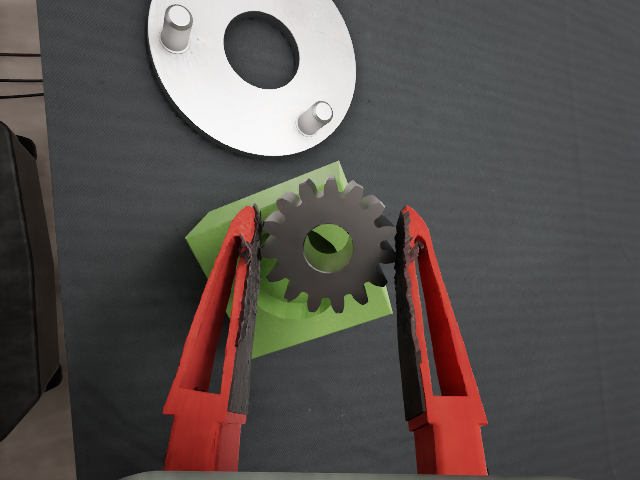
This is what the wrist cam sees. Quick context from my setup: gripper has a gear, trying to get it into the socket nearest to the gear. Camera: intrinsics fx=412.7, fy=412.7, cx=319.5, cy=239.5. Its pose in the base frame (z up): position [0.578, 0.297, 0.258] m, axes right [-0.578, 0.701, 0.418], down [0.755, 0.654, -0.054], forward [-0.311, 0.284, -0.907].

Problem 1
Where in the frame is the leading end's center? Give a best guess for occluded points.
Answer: (328, 233)
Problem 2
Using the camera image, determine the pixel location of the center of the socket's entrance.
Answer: (292, 275)
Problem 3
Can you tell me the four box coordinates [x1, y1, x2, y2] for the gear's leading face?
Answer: [270, 174, 386, 288]
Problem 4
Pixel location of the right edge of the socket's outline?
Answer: (344, 282)
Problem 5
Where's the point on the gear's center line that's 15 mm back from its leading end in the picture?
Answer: (328, 241)
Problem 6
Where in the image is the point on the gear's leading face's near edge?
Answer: (337, 175)
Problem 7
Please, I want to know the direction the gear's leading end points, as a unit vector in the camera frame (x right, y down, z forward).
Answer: [0.02, -0.19, 0.98]
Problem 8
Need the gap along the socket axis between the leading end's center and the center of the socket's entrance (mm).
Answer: 29
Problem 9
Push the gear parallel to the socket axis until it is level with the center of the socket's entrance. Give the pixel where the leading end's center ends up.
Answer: (329, 210)
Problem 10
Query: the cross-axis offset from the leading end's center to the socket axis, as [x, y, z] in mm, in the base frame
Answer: [27.6, 10.7, -19.1]
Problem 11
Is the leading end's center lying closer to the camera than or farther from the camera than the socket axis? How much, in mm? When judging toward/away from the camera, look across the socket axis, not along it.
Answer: 33 mm closer
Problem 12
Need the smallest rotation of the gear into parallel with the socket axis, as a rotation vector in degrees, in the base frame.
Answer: [-5, 7, 4]
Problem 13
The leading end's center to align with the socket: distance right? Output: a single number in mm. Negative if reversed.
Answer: -12
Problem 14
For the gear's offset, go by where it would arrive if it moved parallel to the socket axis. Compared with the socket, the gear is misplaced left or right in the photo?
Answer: Right
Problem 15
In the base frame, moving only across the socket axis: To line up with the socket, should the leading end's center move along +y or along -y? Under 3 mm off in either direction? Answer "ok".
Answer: +y
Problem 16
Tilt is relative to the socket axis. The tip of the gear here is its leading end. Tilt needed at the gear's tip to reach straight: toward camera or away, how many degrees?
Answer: Toward, 10°
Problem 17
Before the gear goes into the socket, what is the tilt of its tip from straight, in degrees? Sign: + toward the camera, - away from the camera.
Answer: -10°
